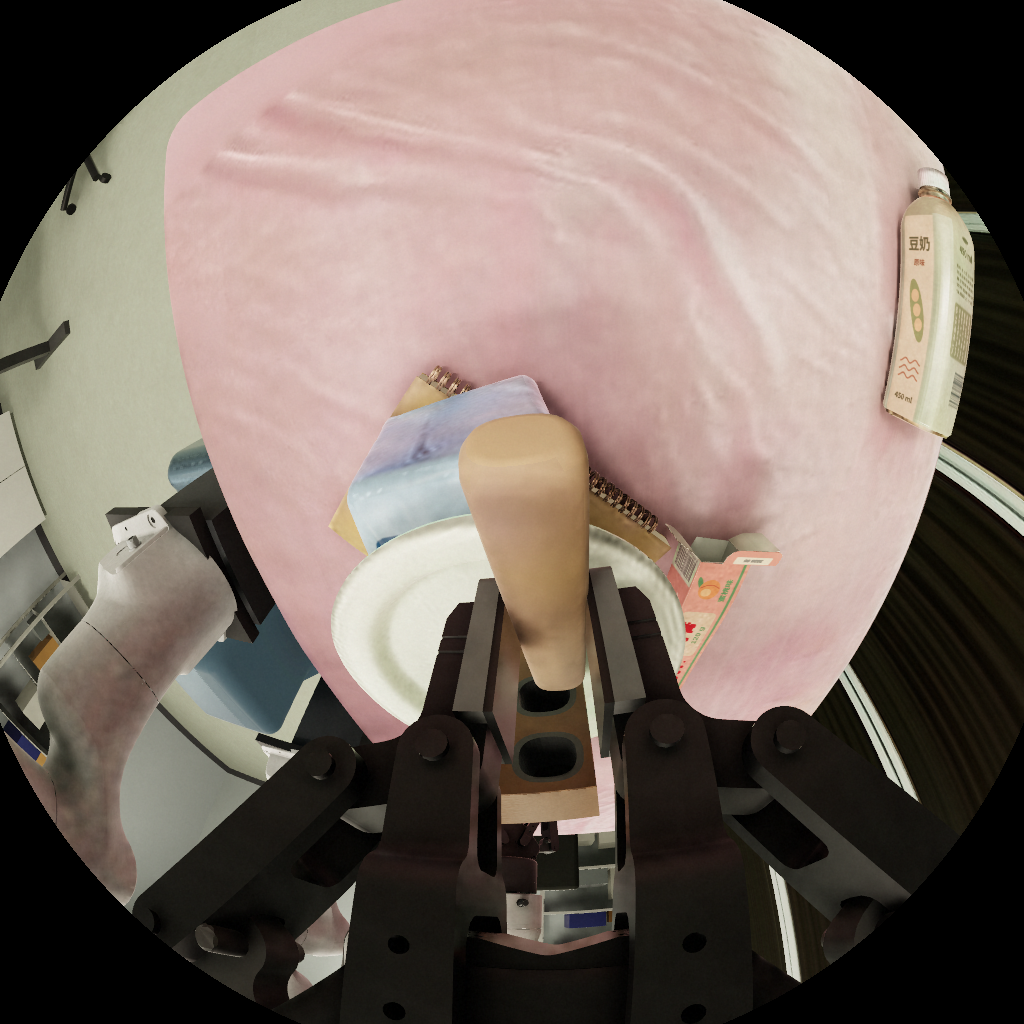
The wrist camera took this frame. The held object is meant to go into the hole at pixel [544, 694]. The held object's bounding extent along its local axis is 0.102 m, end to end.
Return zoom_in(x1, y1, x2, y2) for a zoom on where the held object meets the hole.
zoom_in(430, 430, 810, 810)
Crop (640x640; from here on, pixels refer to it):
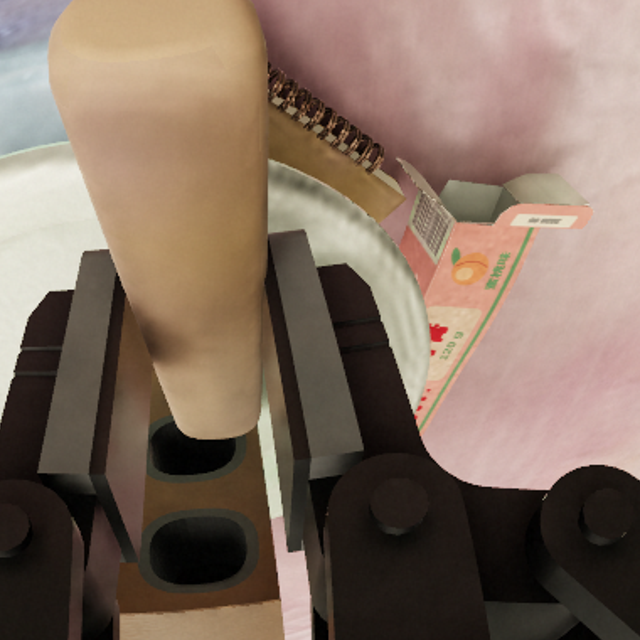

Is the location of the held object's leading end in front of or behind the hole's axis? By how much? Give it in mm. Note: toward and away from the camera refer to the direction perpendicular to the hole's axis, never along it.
10.0 mm in front

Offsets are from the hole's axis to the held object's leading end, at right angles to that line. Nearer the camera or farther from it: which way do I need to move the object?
Farther from it.

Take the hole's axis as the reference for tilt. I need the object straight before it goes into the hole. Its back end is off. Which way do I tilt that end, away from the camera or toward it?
Away from the camera.

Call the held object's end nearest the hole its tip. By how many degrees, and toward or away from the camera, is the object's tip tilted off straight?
20 degrees, away from the camera.

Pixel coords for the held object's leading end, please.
[217, 410]

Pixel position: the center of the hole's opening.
[192, 445]

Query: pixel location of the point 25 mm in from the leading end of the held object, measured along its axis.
[211, 370]

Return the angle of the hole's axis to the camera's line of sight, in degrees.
34

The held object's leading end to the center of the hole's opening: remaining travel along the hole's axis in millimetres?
25.6 mm

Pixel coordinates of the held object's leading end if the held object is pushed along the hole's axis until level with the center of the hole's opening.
[230, 470]

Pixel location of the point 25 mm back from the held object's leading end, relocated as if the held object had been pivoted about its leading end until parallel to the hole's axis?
[200, 331]
